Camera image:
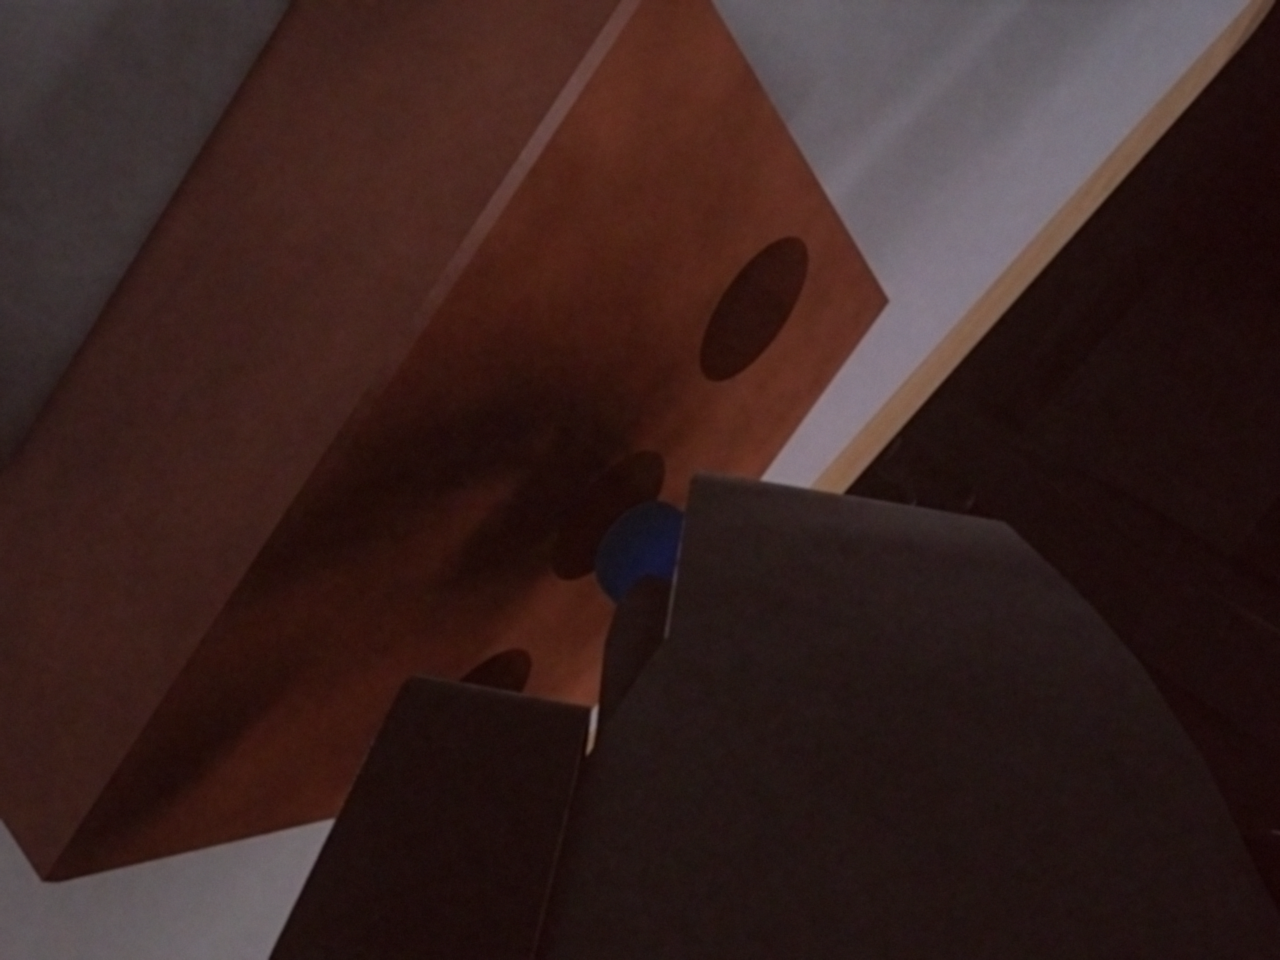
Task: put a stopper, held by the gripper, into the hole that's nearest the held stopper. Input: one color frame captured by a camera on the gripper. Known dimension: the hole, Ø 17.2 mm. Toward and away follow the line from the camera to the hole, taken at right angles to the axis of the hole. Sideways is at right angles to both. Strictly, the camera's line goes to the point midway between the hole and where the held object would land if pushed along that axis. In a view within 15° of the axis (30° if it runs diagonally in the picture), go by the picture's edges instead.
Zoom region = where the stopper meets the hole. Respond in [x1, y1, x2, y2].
[470, 370, 750, 650]
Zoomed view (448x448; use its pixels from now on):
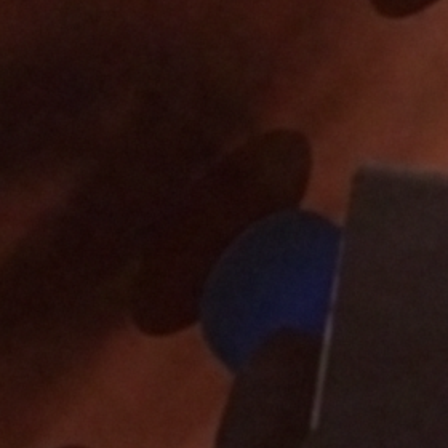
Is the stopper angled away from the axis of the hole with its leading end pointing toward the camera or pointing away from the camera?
away
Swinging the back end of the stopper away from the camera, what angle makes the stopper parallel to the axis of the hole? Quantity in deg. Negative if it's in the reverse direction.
11
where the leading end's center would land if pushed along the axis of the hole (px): (210, 236)
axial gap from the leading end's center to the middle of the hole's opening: 4.6 mm
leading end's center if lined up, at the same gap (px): (273, 275)
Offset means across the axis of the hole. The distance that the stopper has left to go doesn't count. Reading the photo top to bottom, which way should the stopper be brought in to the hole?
Toward the top
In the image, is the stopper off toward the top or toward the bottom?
Bottom
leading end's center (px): (259, 277)
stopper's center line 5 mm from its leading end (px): (310, 318)
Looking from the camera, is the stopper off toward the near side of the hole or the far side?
Near side
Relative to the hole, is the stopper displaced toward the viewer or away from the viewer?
Toward the viewer
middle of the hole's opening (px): (224, 234)
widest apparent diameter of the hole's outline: 255 px
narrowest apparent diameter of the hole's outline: 104 px
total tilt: 11 degrees
